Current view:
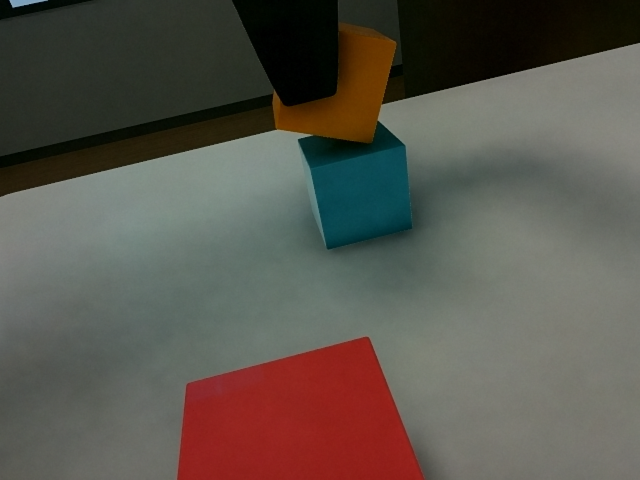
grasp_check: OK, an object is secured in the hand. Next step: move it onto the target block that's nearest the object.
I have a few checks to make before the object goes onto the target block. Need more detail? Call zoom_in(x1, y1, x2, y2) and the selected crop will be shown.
zoom_in(190, 30, 460, 300)
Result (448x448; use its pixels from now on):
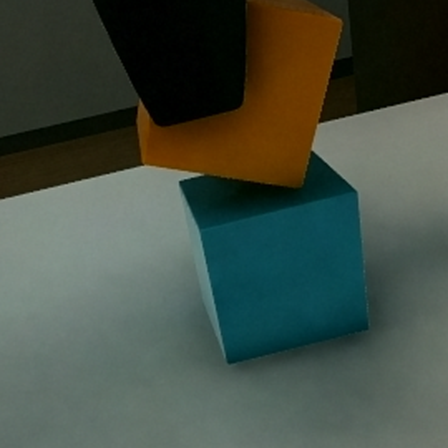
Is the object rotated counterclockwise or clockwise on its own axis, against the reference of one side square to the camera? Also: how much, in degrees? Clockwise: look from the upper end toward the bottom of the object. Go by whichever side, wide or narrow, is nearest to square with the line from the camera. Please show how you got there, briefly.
Across its bottom, its midline runs from x=138, y=142 to x=286, y=165
Square to the camera, that would run from x=139, y=138 to x=287, y=168
So it's rolled about 10° counterclockwise
So: 10° counterclockwise
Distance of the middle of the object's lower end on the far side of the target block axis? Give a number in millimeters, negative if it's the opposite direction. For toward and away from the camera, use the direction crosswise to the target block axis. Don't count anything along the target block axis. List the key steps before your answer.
Bottom at x=213, y=153, target block at x=260, y=184
Gap along the axis ≈ 8.8 mm
Pushed straight on, it lands at x=219, y=185
Its miss has a component of 6.6 px farther from the camera
Scale that way ≈ 1.24 px/mm
Offset = 6.6 / 1.24 = 5.3 mm
So: 5.3
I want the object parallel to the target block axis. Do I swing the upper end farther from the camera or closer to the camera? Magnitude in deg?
1° closer
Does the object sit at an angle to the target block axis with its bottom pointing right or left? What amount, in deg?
21° left
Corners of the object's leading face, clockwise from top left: x=136, y=122, x=272, y=144, x=302, y=189, x=141, y=165
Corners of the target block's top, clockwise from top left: x=176, y=179, x=312, y=147, x=359, y=190, x=198, y=229
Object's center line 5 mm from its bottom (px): x=217, y=135
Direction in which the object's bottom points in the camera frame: [-0.19, 0.85, 0.48]
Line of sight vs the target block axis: 71°
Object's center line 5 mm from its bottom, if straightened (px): x=210, y=135
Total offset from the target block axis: 12.1 mm
